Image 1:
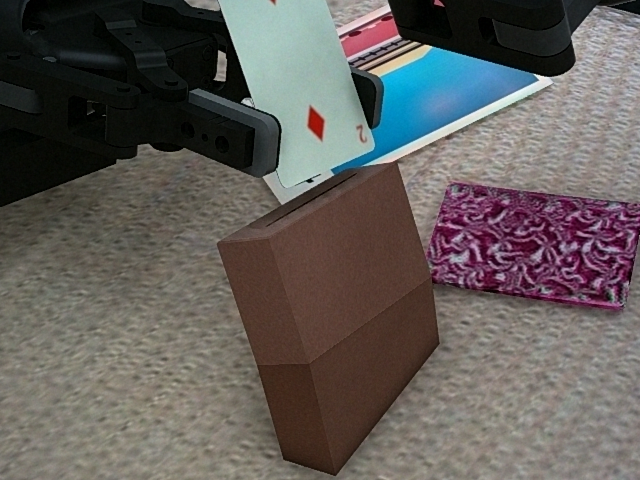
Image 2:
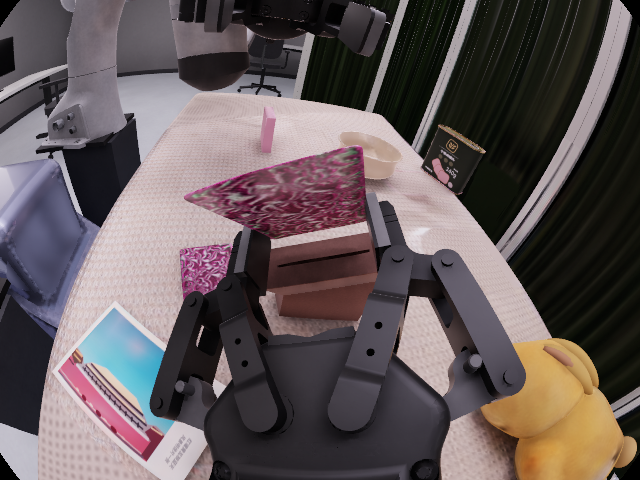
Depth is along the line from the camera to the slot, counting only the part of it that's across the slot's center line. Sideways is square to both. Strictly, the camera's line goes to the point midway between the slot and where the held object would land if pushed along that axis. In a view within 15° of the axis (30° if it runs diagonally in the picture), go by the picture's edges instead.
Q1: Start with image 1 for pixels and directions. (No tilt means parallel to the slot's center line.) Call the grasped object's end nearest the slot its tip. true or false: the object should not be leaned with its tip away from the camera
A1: false
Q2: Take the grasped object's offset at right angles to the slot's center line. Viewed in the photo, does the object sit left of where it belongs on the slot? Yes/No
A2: No
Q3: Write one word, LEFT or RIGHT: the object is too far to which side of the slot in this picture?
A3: RIGHT
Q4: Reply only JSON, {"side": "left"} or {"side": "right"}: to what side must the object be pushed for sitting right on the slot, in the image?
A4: {"side": "left"}
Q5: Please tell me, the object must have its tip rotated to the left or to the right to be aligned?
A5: To the left.
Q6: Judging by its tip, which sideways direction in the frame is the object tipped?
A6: Right
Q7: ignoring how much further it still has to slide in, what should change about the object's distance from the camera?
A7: make it farther
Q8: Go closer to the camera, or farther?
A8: Farther.
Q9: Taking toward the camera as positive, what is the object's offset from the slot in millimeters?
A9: 11 mm
